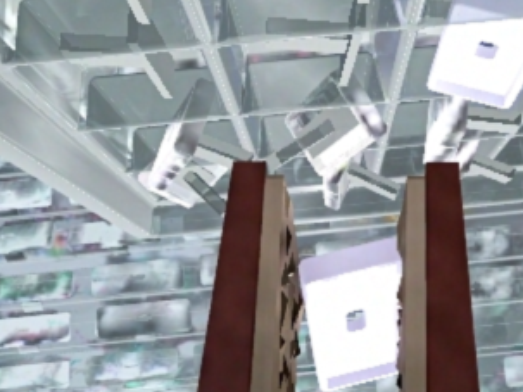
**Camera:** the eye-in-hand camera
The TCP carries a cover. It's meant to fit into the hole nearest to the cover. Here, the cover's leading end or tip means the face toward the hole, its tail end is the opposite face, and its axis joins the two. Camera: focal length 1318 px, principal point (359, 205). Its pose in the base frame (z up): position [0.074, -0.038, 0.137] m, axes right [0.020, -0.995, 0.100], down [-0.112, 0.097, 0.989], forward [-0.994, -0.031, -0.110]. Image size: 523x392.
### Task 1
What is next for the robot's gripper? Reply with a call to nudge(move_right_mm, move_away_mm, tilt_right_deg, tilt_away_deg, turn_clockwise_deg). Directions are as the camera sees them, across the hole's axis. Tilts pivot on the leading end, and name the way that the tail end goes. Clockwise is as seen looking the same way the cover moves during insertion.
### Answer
nudge(-2.3, -2.3, -9, 22, -1)
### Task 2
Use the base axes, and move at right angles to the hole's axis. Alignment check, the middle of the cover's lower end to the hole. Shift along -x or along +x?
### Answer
+x
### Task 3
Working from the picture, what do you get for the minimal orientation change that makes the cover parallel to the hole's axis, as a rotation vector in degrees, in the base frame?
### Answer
[-9, -22, 0]
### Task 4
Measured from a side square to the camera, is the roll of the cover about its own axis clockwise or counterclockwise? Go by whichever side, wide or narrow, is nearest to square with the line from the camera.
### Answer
clockwise
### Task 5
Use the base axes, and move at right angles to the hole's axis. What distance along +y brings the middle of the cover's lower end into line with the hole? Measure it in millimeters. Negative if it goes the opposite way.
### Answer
2
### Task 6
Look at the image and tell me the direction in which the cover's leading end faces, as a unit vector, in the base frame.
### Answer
[-0.37, 0.15, -0.92]
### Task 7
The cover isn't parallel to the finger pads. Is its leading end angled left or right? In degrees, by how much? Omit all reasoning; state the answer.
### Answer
15.6° left
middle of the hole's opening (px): (312, 77)
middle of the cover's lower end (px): (353, 309)
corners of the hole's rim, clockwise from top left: (215, 48), (403, 30), (388, 100), (240, 114)
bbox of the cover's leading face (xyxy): [296, 233, 399, 372]
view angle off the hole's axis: 78.0°
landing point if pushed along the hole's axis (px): (330, 79)
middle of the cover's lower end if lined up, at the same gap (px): (335, 310)
